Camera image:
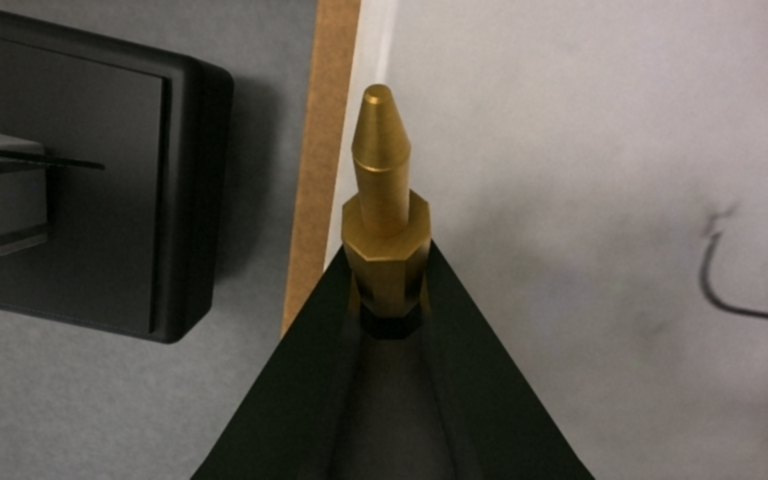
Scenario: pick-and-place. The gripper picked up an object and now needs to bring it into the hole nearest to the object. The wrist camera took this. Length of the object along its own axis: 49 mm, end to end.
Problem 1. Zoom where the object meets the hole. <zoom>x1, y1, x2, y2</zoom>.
<zoom>220, 10, 620, 410</zoom>
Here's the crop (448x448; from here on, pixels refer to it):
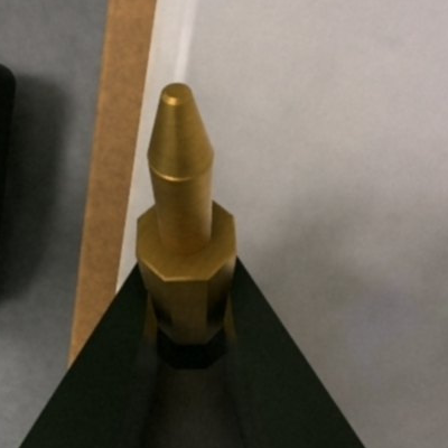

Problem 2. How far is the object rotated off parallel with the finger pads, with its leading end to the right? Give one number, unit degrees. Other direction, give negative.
0

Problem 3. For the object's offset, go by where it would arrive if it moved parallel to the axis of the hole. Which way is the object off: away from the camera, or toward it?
away

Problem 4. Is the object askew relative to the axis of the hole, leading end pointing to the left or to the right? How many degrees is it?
Right, 1°

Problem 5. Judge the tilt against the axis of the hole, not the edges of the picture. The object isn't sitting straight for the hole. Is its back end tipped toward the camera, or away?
Toward

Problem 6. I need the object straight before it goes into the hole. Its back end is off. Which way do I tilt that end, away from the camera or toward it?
Away from the camera.
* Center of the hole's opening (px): (190, 339)
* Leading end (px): (190, 312)
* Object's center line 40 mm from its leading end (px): (181, 169)
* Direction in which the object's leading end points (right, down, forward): [0.04, 0.45, 0.89]
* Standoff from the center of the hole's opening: 4 mm
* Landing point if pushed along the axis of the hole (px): (191, 327)
